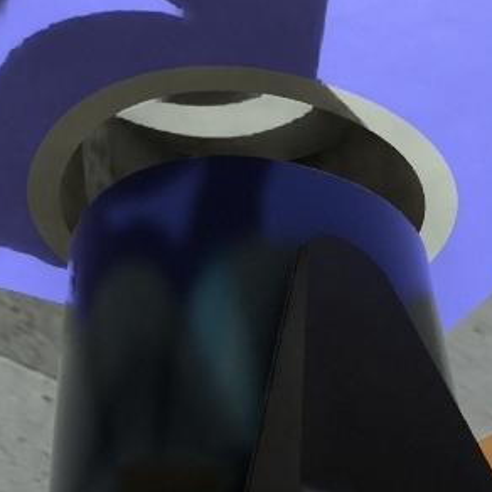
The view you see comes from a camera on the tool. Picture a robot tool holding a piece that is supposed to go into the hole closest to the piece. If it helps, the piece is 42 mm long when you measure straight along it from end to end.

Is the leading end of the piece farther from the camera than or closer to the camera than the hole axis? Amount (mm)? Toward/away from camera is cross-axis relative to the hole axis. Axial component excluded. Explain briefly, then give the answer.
Leading end at (248, 266), hole at (242, 213)
Gap along the axis ≈ 8.8 mm
Pushed straight in, it lands at (244, 202)
Its miss has a component of 10.4 px closer to the camera
Scale that way ≈ 5.98 px/mm
Offset = 10.4 / 5.98 = 1.7 mm
So: 1.7 mm closer
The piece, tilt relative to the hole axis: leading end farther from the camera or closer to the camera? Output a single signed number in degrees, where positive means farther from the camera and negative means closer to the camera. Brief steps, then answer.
If it were straight, the piece would be seen about 52° from end-on
It's seen about 52° from end-on
Its tail end leans 52 - 52 = 0°
So: 0
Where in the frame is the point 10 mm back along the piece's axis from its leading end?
(253, 348)
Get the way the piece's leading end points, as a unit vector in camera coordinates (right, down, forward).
[0.01, -0.71, 0.71]
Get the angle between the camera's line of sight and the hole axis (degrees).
49
